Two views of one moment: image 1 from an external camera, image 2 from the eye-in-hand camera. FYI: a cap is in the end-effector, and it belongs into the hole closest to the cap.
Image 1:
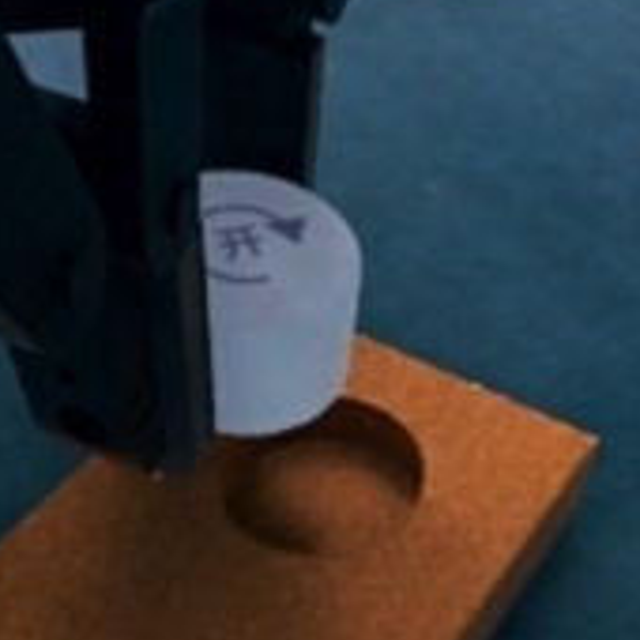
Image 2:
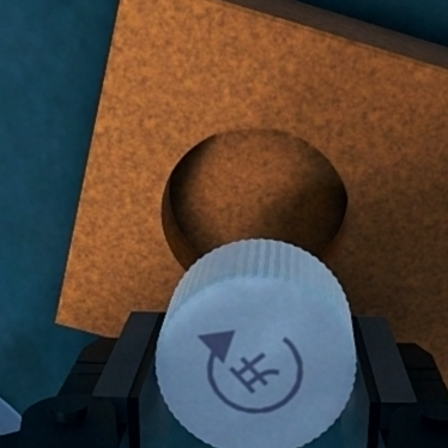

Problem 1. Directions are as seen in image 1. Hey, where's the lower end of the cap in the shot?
(242, 353)
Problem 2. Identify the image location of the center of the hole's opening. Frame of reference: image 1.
(319, 469)
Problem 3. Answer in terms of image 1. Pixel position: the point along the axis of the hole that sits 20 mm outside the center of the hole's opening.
(311, 378)
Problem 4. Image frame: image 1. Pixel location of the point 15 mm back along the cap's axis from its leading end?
(241, 266)
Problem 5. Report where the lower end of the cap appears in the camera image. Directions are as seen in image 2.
(259, 325)
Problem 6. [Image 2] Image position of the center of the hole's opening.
(255, 218)
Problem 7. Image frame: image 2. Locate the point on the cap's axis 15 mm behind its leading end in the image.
(255, 361)
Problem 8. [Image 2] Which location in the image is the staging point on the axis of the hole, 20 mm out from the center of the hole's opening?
(248, 265)
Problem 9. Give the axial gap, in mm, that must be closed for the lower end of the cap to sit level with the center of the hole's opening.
24 mm
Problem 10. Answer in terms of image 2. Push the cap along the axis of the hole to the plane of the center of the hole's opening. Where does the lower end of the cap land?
(265, 263)
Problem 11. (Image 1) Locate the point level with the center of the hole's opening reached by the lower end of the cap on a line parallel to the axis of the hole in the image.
(262, 465)
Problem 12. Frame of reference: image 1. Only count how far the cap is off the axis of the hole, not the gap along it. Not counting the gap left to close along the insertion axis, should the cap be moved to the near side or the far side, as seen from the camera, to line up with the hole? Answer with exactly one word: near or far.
near
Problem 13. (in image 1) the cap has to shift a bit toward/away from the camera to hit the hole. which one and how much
toward, 2 mm
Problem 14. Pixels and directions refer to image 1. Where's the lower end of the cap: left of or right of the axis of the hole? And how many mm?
Left, 10 mm
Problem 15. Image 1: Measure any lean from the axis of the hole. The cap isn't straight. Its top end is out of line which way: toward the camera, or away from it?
toward
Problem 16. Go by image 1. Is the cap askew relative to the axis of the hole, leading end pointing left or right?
Left
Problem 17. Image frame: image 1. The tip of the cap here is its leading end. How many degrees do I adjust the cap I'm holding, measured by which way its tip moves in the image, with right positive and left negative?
7°
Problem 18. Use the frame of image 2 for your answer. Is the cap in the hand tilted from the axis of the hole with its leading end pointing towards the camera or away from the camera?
Away
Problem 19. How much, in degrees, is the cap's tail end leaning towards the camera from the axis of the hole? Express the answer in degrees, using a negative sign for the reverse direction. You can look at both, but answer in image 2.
+9
